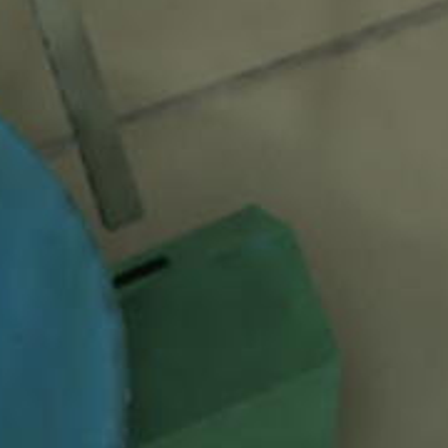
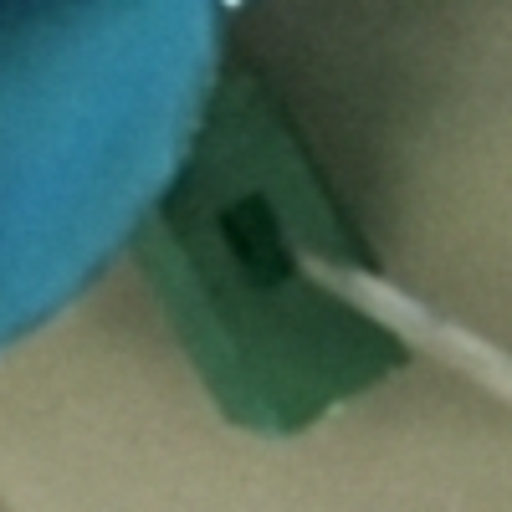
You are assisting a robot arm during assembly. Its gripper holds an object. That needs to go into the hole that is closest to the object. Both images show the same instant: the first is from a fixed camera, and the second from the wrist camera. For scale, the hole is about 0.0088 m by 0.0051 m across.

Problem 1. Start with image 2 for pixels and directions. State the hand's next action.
Swing the object's tail end 7° toward the top of the picture and 5° further from the camera, pivoting on its leading end. Roll it 7° clockwise, as seen from its tail end. Move the object 0.0017 m nearer to the camera. Then slide it straight in.
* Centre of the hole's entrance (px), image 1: (134, 274)
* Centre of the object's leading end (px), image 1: (125, 223)
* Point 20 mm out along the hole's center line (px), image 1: (70, 111)
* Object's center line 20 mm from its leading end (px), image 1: (75, 61)
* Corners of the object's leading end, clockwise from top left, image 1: (104, 230), (142, 214), (147, 216), (108, 233)
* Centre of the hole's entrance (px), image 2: (258, 242)
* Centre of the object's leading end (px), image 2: (297, 252)
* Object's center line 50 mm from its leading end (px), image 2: (473, 360)
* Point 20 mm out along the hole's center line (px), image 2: (339, 254)
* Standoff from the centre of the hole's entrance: 0.0054 m
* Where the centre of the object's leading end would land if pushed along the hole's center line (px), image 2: (276, 249)
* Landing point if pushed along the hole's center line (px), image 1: (143, 267)
